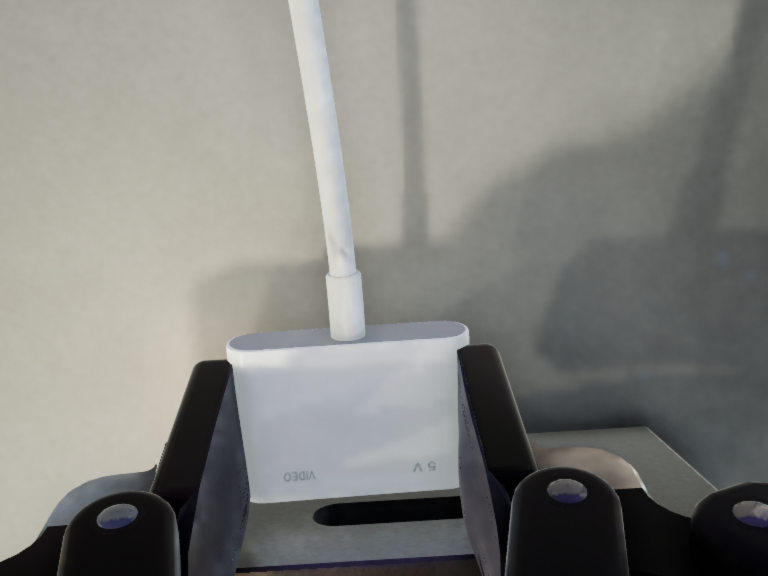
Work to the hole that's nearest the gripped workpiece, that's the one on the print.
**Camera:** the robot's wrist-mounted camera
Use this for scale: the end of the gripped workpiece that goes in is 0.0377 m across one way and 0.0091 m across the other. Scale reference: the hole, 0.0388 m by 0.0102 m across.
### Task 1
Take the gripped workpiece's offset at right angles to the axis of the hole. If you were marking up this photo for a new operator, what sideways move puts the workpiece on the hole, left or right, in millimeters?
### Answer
Right, 11.8 mm
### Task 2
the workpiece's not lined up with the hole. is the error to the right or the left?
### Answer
to the left
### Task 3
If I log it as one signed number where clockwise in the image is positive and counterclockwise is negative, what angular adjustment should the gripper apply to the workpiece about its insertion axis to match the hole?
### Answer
4°
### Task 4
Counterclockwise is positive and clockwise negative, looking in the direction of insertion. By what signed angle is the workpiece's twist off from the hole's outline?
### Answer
+4°
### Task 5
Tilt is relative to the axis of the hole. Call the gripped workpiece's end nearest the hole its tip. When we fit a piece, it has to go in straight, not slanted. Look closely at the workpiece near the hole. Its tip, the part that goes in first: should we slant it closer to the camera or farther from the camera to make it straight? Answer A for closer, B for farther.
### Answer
A
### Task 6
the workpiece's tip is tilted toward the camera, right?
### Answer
no
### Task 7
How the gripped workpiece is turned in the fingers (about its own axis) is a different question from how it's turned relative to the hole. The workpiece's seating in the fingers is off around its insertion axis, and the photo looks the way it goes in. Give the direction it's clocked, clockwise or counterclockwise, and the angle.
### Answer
counterclockwise, 3°
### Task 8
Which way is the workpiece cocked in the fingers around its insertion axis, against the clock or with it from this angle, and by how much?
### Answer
Against the clock, 3°
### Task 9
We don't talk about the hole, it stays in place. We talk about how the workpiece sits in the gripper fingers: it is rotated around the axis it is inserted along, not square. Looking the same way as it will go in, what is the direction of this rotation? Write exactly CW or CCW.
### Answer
CCW
